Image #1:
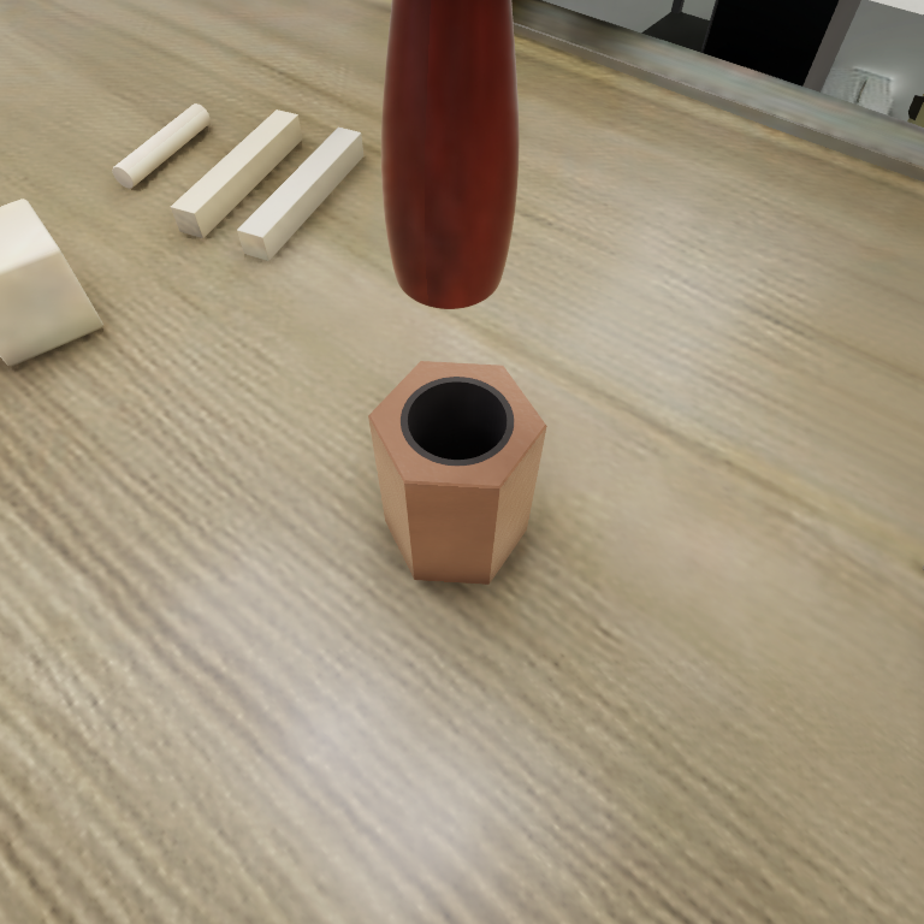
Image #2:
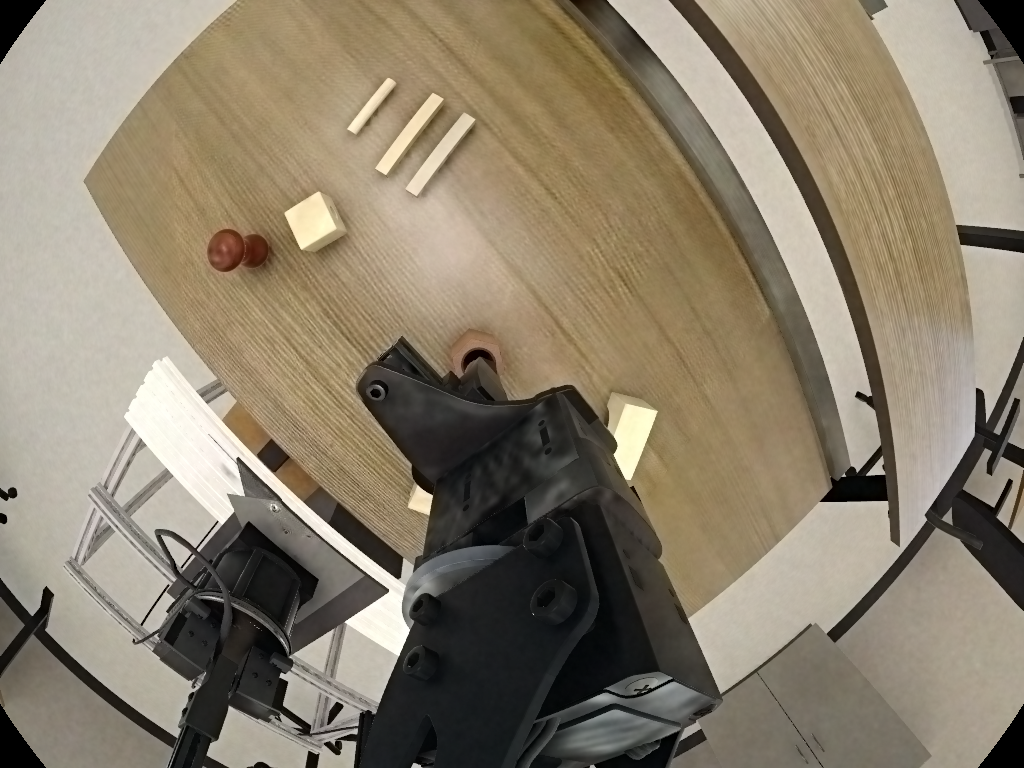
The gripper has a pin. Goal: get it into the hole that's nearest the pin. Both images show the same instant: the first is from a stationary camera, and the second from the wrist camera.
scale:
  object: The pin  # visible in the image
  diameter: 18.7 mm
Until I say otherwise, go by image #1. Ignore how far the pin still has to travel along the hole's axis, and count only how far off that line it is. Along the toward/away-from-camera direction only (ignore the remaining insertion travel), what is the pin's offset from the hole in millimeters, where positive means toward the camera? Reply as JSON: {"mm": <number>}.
{"mm": -3}
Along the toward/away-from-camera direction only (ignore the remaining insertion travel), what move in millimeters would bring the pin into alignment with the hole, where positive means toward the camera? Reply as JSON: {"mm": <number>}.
{"mm": 3}
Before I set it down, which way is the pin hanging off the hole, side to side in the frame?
Left
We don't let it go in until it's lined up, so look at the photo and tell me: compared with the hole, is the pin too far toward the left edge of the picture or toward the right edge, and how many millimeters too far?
Toward the left edge, 2 mm
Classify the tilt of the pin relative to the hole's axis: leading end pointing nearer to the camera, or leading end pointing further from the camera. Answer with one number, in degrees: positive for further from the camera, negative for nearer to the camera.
1
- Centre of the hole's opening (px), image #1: (457, 419)
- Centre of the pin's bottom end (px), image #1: (448, 274)
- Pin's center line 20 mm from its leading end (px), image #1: (450, 155)
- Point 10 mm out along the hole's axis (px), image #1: (457, 385)
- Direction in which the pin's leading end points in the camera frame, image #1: [-0.03, 0.56, 0.83]
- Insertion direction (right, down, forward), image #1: [-0.01, 0.57, 0.82]
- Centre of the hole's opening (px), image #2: (478, 364)
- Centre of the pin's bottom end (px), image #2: (480, 373)
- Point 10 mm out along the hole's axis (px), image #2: (479, 368)
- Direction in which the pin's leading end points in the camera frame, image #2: [-0.15, -0.29, 0.95]
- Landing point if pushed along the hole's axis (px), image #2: (476, 360)
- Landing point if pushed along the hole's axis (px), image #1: (449, 408)
